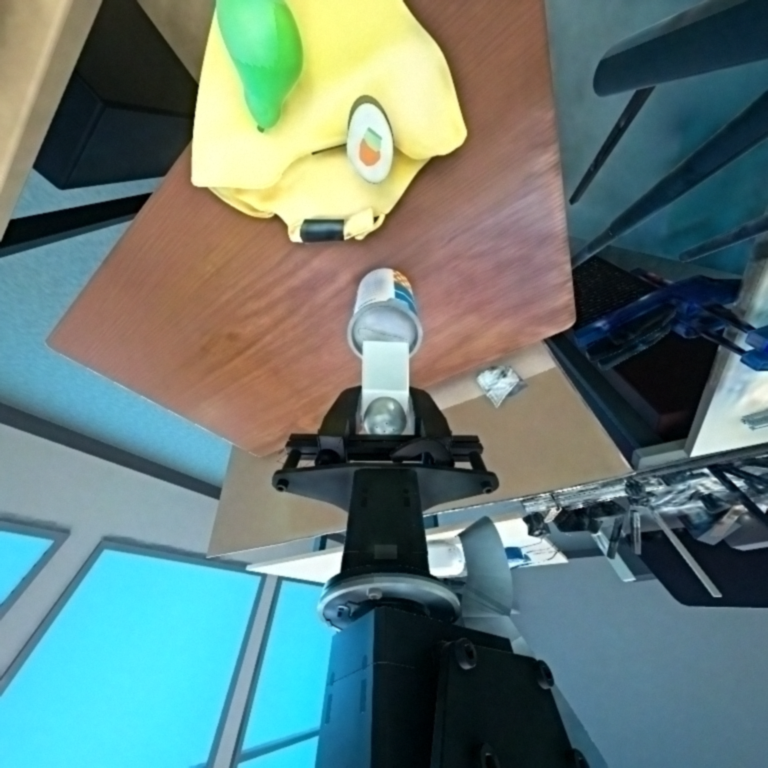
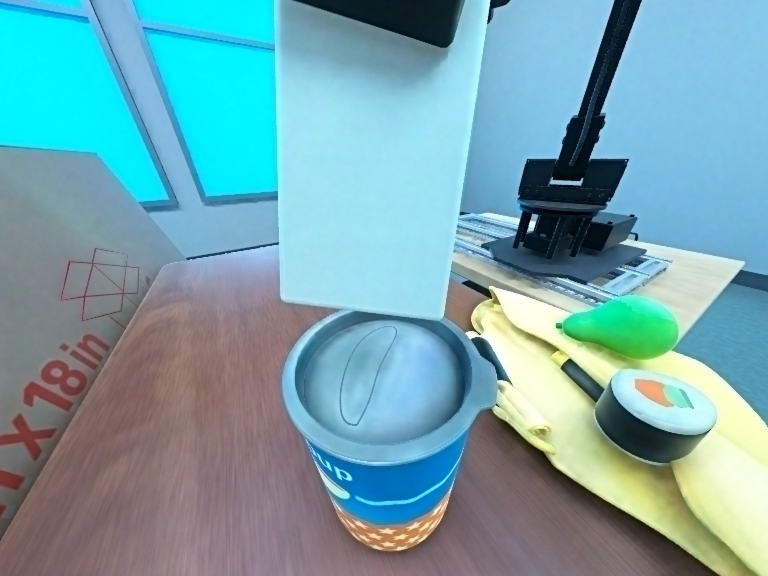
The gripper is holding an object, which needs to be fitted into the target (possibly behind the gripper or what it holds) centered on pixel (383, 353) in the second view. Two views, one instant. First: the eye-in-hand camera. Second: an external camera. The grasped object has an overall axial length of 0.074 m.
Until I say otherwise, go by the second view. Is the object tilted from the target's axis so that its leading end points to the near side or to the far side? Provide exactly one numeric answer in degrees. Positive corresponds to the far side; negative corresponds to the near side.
1
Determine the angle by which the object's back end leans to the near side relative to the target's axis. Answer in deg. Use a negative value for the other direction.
1
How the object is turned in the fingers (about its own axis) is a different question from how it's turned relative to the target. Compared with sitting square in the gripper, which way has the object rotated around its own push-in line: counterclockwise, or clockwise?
It has rotated clockwise, by 2 degrees.
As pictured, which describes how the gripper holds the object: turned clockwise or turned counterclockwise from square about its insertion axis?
It's held turned clockwise from square.
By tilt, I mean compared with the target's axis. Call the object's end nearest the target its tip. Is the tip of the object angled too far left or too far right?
Too far left
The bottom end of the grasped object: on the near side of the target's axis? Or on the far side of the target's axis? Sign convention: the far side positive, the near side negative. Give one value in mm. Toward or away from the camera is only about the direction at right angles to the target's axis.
-0.1
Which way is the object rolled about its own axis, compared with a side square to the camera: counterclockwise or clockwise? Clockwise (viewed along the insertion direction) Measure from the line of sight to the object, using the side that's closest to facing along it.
Clockwise
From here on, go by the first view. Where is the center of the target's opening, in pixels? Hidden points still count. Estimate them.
(384, 337)
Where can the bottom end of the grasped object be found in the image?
(384, 361)
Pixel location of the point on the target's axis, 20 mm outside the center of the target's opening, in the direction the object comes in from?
(384, 351)
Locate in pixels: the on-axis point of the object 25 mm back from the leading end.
(384, 379)
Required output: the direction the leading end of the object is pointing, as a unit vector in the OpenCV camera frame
[0.00, -0.61, 0.79]
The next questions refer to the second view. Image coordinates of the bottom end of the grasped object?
(370, 278)
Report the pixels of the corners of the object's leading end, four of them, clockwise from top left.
(325, 249), (428, 262), (443, 324), (278, 304)
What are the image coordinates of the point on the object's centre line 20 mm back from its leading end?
(375, 205)
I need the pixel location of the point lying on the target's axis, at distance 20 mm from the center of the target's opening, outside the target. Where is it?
(381, 305)
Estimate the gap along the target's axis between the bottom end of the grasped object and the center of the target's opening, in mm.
29.3 mm
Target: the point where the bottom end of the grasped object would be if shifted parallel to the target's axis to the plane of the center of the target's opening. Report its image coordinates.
(374, 353)
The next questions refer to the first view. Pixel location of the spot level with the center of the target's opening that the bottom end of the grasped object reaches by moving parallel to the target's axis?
(385, 340)
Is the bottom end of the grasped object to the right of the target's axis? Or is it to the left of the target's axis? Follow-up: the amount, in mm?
Right, 0.4 mm
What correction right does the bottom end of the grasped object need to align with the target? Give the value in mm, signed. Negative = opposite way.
-0.4
